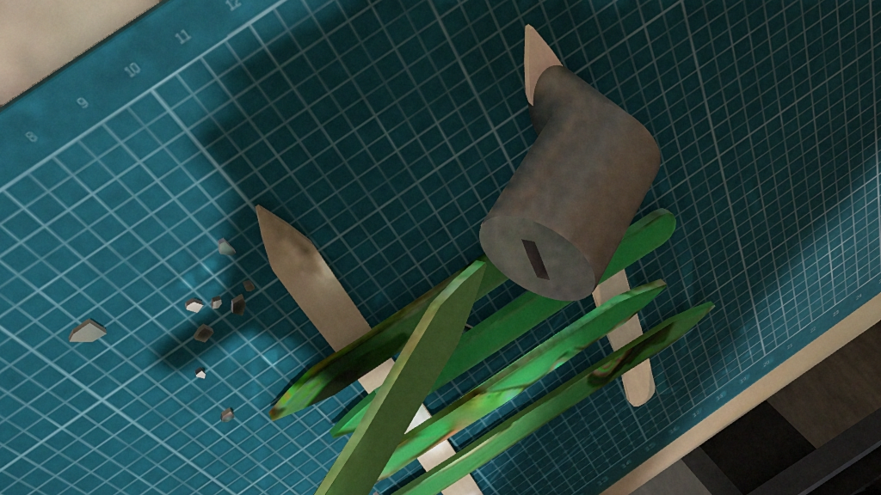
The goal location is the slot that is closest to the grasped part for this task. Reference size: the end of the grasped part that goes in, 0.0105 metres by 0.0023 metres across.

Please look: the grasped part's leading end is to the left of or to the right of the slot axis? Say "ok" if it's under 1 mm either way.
Left
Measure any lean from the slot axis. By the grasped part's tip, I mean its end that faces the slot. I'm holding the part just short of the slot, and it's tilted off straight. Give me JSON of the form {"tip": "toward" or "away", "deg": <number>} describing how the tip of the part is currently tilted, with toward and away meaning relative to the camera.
{"tip": "away", "deg": 2}
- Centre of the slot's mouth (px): (535, 260)
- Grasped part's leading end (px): (481, 262)
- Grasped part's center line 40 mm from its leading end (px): (367, 445)
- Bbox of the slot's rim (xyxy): [520, 238, 550, 280]
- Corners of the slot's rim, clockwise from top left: (520, 238), (534, 241), (550, 280), (536, 277)
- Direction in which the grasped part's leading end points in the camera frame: [0.49, -0.73, 0.49]
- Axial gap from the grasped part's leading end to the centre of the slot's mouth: 6 mm
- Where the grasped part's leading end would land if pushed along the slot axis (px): (495, 240)
